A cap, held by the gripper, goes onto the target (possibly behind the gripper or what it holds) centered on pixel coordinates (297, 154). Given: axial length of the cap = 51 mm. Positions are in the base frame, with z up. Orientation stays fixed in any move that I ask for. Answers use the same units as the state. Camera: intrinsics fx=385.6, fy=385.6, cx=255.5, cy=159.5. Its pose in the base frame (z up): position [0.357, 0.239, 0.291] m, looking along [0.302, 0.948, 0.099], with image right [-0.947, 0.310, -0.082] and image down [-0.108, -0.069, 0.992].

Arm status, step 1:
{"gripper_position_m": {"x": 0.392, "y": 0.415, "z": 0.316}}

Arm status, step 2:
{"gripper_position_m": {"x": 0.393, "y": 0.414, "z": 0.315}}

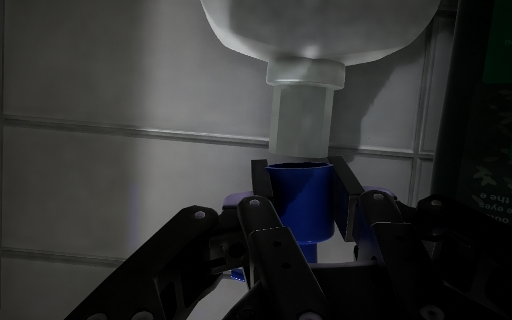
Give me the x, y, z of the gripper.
{"x": 0.393, "y": 0.414, "z": 0.315}

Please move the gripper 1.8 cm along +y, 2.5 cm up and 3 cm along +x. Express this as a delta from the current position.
{"x": 0.030, "y": 0.018, "z": 0.025}
